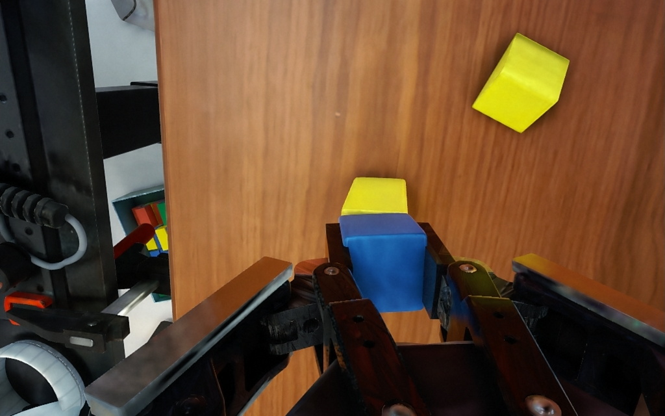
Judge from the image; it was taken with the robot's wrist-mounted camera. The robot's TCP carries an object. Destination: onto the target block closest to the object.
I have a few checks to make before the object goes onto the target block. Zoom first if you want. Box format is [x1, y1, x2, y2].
[320, 160, 460, 300]
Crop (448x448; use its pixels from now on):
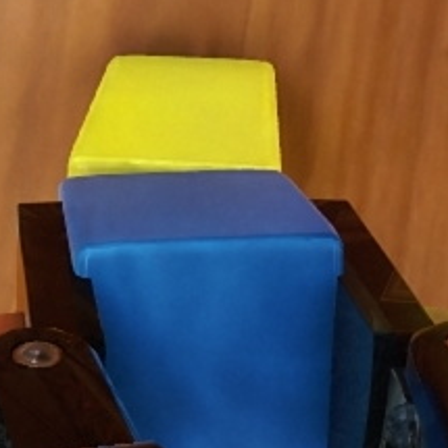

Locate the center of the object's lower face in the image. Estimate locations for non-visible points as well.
(168, 277)

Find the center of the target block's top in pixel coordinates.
(169, 262)

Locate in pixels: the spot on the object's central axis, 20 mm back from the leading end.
(192, 333)

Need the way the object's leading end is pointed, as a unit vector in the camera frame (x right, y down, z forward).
[-0.05, -0.24, 0.97]

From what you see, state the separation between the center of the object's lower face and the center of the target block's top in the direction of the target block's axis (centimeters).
0.62

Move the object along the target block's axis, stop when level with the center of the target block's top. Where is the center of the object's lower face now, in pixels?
(171, 259)

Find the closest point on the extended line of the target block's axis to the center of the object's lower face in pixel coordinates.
(166, 280)

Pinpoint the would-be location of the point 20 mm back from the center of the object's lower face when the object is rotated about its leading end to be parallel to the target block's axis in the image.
(158, 343)

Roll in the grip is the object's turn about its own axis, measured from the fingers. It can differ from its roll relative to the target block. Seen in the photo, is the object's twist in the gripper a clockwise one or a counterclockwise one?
It's a counterclockwise twist.

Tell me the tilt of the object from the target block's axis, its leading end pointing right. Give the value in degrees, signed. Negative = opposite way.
-11.1

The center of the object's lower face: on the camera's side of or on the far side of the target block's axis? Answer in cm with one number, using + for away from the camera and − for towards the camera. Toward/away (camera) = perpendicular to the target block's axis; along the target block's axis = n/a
-0.05

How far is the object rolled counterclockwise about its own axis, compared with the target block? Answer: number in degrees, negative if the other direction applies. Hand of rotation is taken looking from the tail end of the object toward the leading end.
+1.1

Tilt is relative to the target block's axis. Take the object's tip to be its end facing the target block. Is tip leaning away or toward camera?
away

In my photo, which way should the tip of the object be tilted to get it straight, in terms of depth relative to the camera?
Toward the camera
